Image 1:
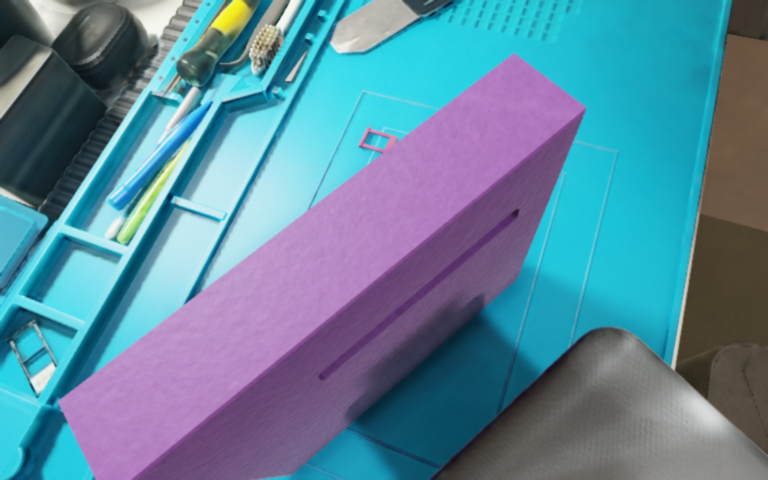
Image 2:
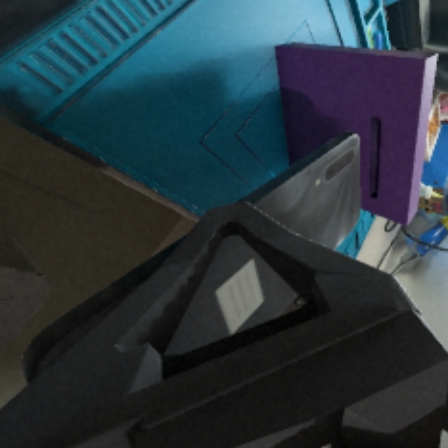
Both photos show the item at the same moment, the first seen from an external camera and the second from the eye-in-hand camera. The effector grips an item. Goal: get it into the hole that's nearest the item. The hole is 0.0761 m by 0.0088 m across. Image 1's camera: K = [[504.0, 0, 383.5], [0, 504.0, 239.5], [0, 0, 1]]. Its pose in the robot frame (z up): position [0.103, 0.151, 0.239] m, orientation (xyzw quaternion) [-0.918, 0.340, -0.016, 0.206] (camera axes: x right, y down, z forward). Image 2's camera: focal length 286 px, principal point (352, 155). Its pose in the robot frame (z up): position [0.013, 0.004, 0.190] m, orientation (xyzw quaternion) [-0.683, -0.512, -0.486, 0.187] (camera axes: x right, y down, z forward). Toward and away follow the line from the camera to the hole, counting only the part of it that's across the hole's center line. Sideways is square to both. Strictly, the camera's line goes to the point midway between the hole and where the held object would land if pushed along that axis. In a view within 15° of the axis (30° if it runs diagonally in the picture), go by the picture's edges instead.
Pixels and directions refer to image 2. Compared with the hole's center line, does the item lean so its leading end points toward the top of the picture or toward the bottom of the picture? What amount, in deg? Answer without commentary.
0°
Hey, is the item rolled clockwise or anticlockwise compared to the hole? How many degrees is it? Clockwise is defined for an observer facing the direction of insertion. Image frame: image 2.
1° anticlockwise
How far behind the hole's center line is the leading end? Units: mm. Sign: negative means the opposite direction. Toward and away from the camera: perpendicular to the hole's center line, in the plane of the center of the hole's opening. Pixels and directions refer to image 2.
-8.1
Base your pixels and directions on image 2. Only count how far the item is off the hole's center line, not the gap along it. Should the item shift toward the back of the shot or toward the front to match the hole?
Toward the back
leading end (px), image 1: (502, 409)
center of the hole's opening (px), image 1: (423, 291)
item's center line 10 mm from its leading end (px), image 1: (532, 442)
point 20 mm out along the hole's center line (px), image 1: (471, 344)
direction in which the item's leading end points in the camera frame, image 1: [-0.63, -0.68, 0.37]
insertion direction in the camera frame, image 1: [-0.63, -0.68, 0.37]
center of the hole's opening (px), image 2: (374, 160)
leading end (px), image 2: (356, 177)
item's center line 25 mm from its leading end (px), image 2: (336, 195)
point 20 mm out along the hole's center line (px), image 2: (362, 171)
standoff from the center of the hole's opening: 37.6 mm
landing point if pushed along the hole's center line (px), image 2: (380, 155)
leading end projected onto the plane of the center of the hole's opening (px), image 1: (405, 300)
